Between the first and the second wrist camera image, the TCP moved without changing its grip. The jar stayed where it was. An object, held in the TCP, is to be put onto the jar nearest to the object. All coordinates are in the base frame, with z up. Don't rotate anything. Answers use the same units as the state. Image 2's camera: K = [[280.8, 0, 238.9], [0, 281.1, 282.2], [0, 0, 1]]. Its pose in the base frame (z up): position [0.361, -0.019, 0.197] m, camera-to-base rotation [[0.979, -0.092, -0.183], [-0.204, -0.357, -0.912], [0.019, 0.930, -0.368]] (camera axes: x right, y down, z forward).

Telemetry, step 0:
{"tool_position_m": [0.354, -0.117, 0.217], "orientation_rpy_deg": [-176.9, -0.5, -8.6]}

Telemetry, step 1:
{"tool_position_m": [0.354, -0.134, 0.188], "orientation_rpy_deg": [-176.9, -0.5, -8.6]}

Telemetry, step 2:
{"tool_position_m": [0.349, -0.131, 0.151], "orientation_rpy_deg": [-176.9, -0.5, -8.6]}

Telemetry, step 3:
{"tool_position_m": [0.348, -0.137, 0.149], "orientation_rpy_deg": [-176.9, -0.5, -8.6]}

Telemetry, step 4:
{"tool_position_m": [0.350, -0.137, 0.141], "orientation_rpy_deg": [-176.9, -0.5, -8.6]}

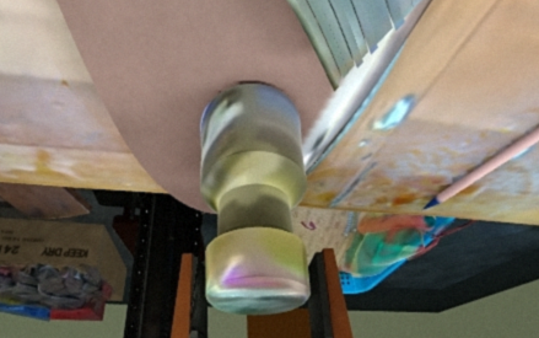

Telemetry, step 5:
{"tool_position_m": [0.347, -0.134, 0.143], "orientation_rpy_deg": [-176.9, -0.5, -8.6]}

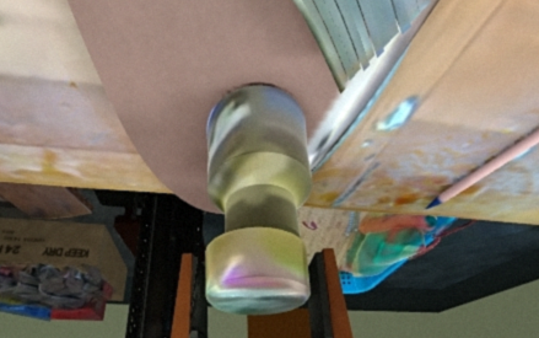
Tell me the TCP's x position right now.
0.347 m
